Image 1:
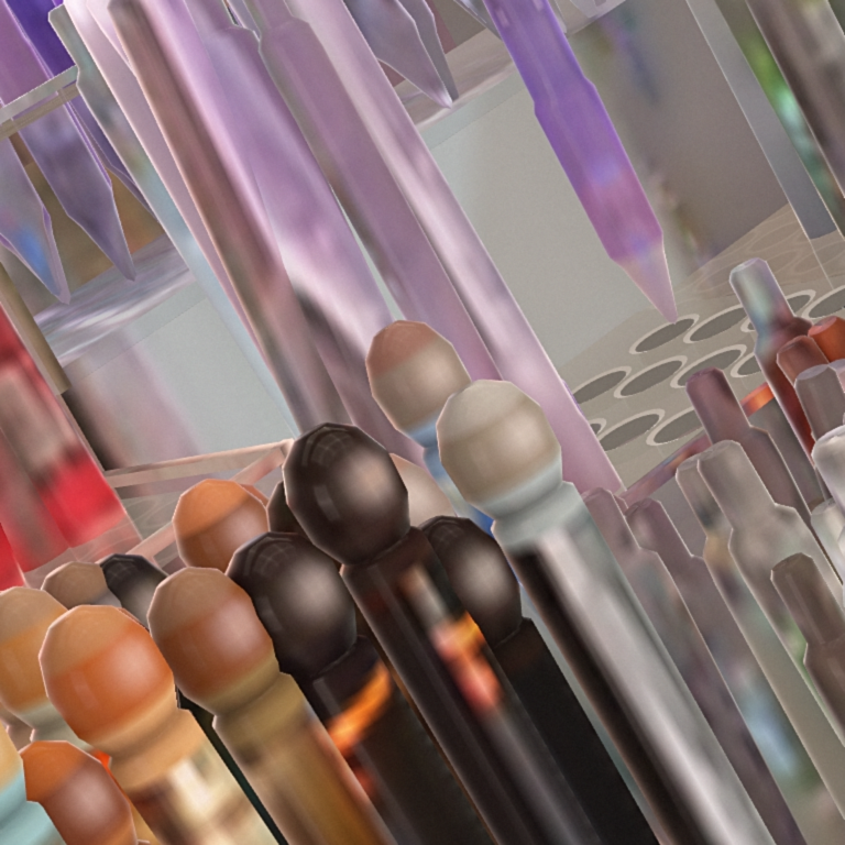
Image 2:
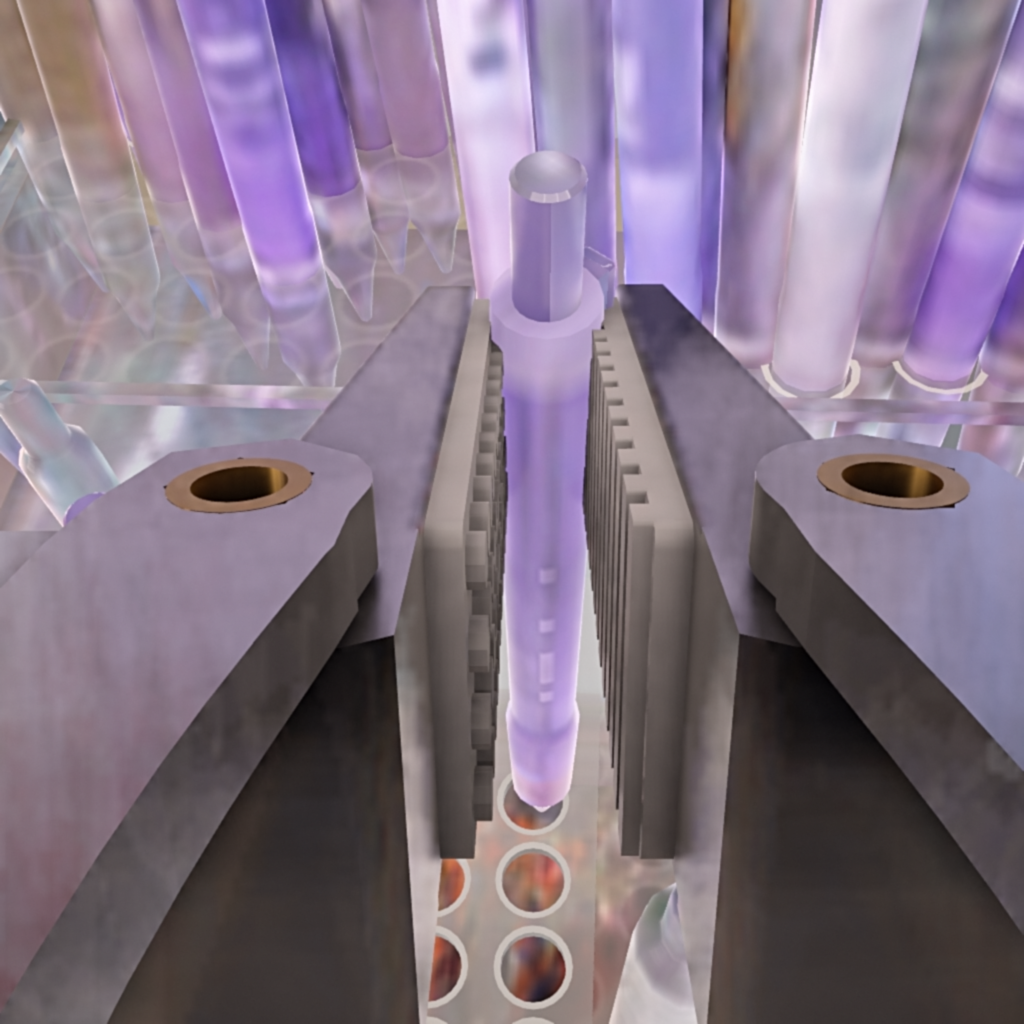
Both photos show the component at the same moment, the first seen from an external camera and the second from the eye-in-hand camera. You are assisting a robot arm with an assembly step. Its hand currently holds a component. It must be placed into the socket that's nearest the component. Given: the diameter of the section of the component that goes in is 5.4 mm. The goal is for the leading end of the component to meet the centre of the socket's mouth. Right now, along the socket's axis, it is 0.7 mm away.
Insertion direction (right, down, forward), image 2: [0.03, 0.58, 0.81]
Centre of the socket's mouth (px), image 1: [664, 333]
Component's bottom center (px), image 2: [541, 808]
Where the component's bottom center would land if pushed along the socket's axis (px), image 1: [677, 327]

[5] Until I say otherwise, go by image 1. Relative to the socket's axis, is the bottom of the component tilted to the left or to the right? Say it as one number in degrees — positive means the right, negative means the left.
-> -1

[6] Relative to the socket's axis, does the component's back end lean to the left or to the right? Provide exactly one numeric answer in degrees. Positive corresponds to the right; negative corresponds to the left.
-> 1
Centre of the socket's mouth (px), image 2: [533, 799]
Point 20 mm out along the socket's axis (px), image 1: [611, 234]
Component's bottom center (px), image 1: [675, 324]
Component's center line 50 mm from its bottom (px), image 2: [542, 698]
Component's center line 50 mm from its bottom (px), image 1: [548, 68]
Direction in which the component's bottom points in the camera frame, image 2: [0.02, 0.56, 0.83]
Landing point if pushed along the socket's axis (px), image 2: [541, 809]

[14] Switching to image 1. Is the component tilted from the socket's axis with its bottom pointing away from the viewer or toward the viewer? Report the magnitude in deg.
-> Away, 1°

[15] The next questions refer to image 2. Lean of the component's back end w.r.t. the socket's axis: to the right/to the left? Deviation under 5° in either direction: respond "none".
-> none

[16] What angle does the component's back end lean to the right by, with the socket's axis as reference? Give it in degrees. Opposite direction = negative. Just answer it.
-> 1
